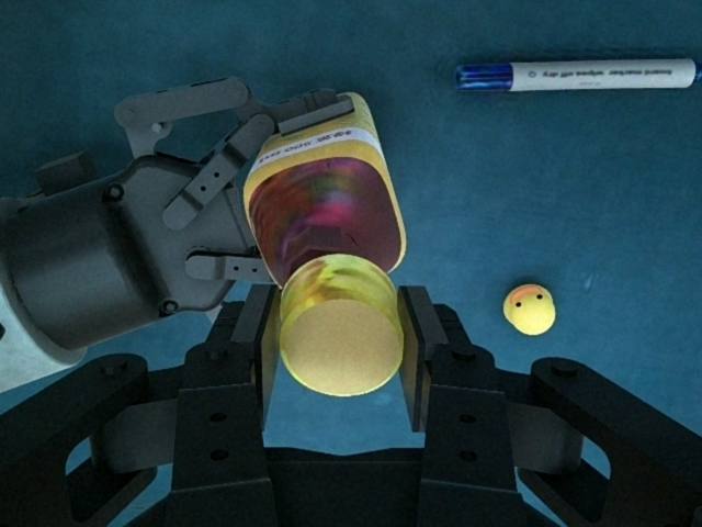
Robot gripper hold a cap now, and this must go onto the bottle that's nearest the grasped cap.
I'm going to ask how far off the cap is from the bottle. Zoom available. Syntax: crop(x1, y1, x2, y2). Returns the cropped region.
crop(230, 160, 460, 390)
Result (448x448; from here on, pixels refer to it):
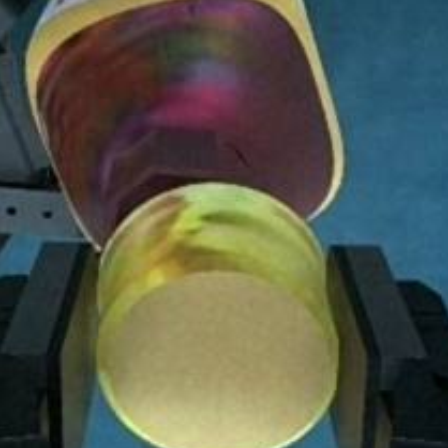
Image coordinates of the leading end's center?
[213, 285]
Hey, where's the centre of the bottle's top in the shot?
[177, 237]
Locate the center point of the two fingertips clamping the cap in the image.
[211, 326]
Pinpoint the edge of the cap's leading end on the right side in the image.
[327, 288]
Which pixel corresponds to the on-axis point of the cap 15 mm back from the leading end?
[214, 337]
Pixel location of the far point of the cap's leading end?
[209, 383]
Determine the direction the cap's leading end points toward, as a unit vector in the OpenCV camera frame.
[-0.03, -0.40, 0.92]
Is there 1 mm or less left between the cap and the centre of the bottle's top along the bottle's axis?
no
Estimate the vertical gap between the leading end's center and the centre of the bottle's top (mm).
29
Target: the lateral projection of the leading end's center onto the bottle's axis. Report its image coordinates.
[172, 324]
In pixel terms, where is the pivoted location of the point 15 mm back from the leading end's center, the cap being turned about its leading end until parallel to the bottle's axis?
[213, 339]
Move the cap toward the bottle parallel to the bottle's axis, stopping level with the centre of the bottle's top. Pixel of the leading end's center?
[213, 203]
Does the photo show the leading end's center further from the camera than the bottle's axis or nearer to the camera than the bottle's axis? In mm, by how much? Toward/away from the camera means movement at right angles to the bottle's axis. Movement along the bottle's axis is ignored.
7 mm nearer
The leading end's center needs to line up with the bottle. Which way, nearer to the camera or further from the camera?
further
